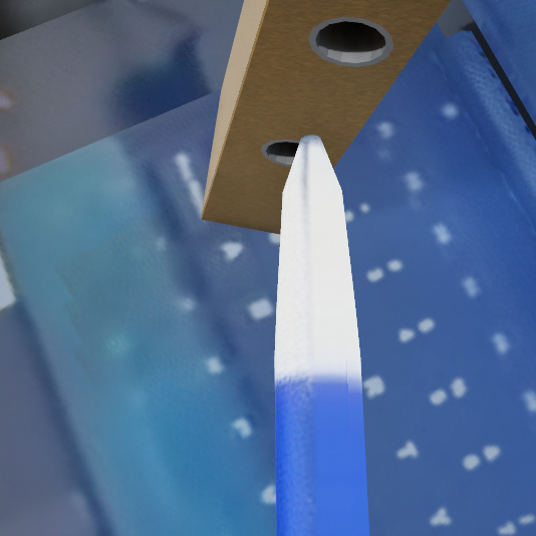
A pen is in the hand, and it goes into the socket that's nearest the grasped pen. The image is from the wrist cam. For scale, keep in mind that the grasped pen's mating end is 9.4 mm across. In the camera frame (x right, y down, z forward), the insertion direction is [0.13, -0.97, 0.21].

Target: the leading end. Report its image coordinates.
(310,139)
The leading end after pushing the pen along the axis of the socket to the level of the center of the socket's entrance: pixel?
(323,41)
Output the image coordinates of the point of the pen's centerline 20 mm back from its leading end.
(314,272)
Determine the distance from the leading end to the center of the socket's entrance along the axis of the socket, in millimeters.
16 mm
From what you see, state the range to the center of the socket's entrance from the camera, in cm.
11.9 cm
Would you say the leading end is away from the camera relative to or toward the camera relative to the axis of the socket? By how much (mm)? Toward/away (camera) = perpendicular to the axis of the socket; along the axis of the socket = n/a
0 mm
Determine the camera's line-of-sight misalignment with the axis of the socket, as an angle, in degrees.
56.9°
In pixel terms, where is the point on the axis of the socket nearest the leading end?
(338,142)
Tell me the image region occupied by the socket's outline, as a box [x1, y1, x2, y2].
[315, 21, 386, 62]
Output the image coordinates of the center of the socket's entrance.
(350,43)
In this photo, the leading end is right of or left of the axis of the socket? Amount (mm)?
left, 4 mm
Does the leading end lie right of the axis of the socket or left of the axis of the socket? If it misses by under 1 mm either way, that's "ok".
left
